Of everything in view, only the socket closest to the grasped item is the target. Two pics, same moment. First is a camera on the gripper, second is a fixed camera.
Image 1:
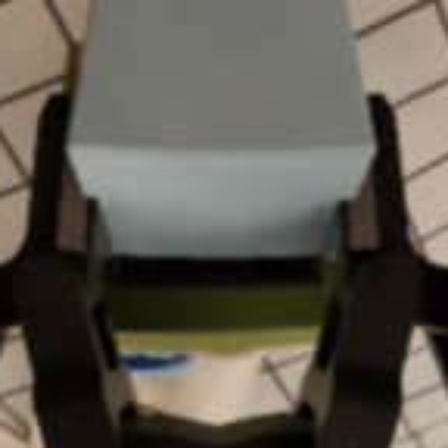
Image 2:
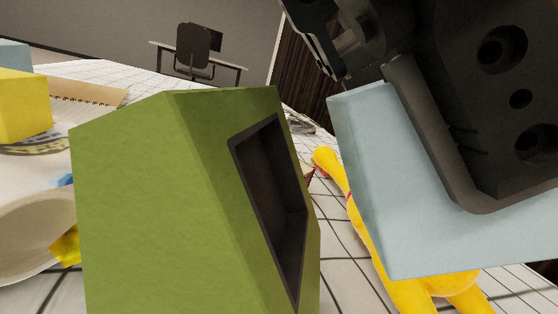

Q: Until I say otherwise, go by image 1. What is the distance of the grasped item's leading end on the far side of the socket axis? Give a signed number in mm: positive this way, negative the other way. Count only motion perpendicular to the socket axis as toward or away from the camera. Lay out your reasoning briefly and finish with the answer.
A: Image 1: leading end at (217, 162), socket at (212, 193)
Image 2: leading end at (349, 168), socket at (284, 191)
Let g be the gap along the axis, d the offset away from image 1's camera, and s the offset to the right in image 1
s ≈ -0.2 mm
In image 1 it looks 7.7 mm out along the axis: 0.43 g + 0.9 d = 7.7
In image 2 it looks 23.7 mm out along the axis: 0.96 g + 0.07 d - 0.28 s = 23.7
Solving: g = 24.9 mm, d = -3.3 mm
Final answer: -3.3
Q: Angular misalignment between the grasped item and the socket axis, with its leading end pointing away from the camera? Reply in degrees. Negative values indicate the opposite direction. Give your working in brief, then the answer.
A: If it were straight, the grasped item would be seen about 29° from end-on
It's seen about 27° from end-on
Its tail end leans 29 - 27 = 2° nearer to the camera, so its leading end points further from the camera
Final answer: 2
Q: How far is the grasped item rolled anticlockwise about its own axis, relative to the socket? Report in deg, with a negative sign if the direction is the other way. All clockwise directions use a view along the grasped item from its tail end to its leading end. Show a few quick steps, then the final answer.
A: Across its leading end, its midline runs from (114, 161) to (320, 159)
Matched to the socket, that would run from (113, 163) to (319, 156)
So it's rolled about 2° clockwise
Final answer: -2
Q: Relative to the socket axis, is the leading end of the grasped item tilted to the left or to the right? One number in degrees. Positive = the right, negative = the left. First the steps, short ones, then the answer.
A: Leading end at (217, 162)
50 mm back along its center line: (219, 34)
If it were straight, that would be at (241, 31)
The difference has a component of 21.5 px to the left
At about 5.58 px/mm, that's 21.5 / 5.58 = 3.9 mm
Its tail end leans asin(3.9 / 50) = 4° that way, so its leading end points to the right
Final answer: 4
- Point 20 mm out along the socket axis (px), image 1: (218, 160)
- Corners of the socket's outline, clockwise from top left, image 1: (122, 113), (293, 115), (314, 276), (114, 278)
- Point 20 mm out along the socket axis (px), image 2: (337, 181)
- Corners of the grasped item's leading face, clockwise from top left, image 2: (324, 96), (343, 97), (390, 286), (352, 198)
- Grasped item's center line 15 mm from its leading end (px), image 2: (395, 156)
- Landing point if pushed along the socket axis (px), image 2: (282, 182)
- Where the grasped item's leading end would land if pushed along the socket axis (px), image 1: (209, 204)
